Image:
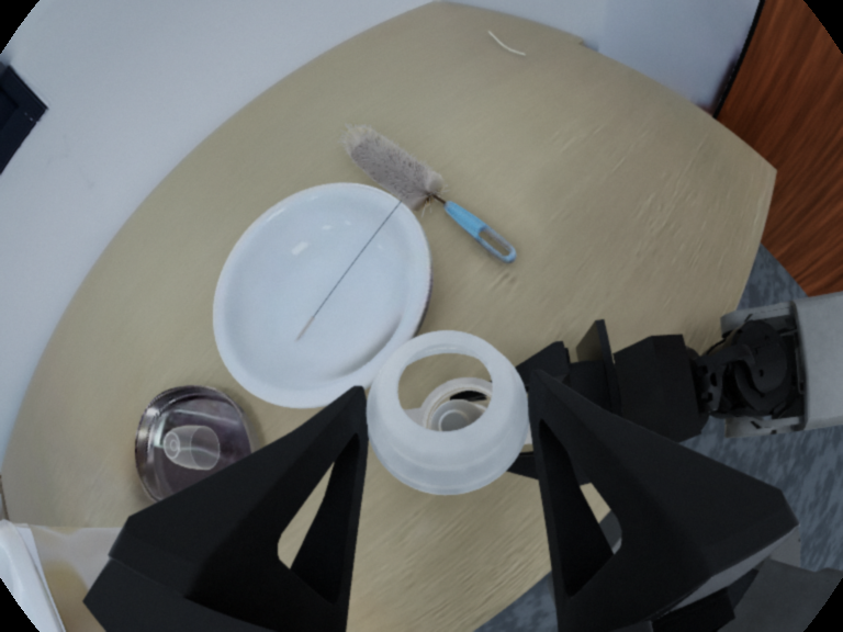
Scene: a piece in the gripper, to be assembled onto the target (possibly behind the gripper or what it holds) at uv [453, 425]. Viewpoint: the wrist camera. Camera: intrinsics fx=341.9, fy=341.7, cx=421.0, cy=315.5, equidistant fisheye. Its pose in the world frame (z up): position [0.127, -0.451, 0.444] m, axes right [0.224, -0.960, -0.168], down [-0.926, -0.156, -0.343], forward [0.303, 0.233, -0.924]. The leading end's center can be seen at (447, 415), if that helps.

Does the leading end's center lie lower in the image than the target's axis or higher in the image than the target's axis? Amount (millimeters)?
Higher, 2 mm
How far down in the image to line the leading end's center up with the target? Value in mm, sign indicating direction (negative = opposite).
2
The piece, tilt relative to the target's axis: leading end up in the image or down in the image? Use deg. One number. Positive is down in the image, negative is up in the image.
16
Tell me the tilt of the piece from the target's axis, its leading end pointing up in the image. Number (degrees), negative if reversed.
-16
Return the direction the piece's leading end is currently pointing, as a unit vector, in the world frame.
[-0.28, 0.00, -0.96]
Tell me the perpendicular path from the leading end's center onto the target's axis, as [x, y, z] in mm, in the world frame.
[-2.3, -0.9, 0.0]
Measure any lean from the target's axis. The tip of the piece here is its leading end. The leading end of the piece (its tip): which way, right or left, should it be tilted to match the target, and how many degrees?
Right, 4°
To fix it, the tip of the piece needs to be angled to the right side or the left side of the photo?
It needs to be angled to the right side.
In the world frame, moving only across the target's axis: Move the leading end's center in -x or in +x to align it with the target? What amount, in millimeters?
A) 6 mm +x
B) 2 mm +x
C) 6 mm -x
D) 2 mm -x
D
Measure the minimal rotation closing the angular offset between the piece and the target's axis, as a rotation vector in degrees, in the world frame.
[0, -16, 0]
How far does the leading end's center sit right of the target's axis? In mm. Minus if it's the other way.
0
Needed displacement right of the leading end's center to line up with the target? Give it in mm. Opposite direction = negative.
0
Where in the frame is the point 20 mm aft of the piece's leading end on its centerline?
(445, 390)
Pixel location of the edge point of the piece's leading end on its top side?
(446, 346)
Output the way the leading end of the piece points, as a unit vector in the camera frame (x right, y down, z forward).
[0.10, 0.59, 0.80]
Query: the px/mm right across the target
2.7
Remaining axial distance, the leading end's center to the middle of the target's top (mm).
Unclear when looking along the axis: about 14 to 28 mm. A side view would help.
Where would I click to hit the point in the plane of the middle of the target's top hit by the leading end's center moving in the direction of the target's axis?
(452, 418)
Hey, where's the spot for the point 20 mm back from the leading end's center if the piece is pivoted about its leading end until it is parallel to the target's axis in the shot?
(440, 410)
